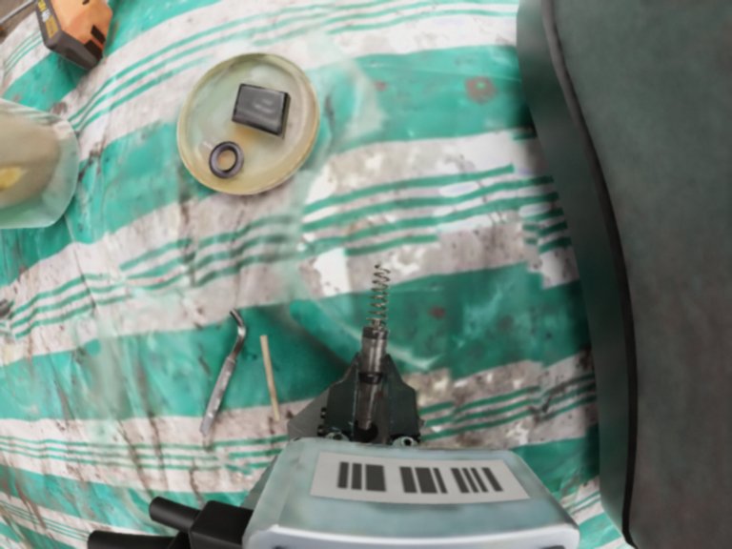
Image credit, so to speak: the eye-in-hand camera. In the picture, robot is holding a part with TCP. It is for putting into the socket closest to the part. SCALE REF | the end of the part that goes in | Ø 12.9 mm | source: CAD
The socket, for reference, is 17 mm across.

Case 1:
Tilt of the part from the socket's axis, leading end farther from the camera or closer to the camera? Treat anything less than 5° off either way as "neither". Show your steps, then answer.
If it were straight, the part would be seen about 40° from end-on
It's seen about 64° from end-on
Its back end leans 64 - 40 = 24° farther from the camera, so its leading end points closer to the camera
Answer: closer
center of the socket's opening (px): (363, 430)
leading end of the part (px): (364, 426)
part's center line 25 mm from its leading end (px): (369, 385)
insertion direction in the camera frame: [-0.10, 0.90, 0.42]
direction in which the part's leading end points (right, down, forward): [-0.11, 0.99, 0.03]
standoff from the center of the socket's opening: 3.3 mm
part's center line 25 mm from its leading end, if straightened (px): (368, 395)
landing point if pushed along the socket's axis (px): (363, 430)
